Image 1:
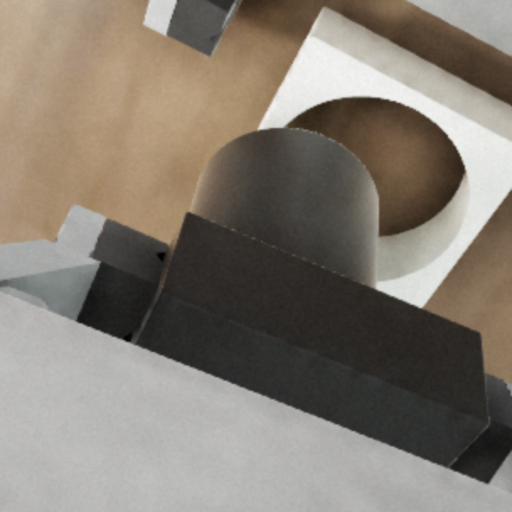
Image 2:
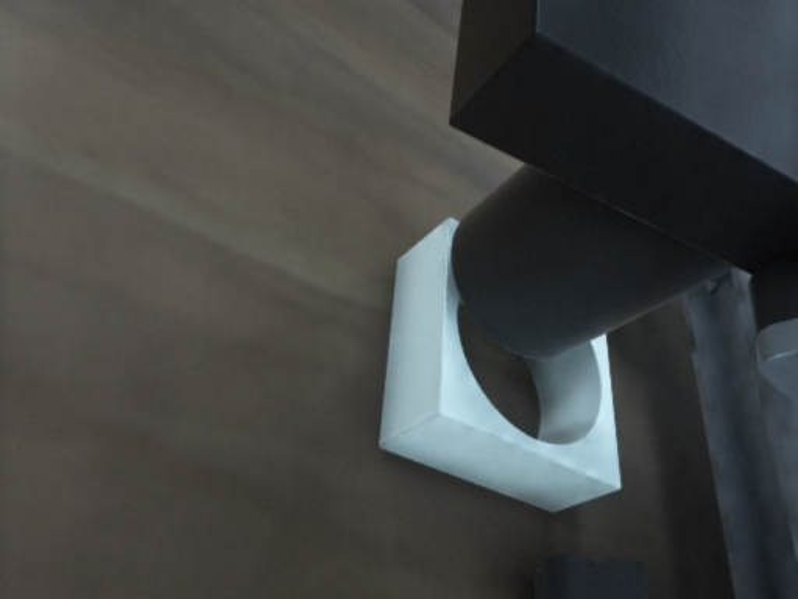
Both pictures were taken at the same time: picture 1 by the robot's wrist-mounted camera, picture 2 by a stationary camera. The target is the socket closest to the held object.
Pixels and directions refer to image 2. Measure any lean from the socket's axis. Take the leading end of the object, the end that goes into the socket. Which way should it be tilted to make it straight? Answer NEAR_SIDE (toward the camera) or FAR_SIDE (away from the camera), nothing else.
NEAR_SIDE

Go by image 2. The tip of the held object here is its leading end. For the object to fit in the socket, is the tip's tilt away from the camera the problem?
Yes

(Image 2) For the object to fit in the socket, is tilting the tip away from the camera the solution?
No

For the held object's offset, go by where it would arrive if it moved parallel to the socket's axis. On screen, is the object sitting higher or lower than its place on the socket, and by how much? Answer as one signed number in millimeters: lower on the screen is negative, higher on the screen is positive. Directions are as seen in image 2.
+14 mm

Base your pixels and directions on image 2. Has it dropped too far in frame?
No

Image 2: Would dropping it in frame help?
Yes
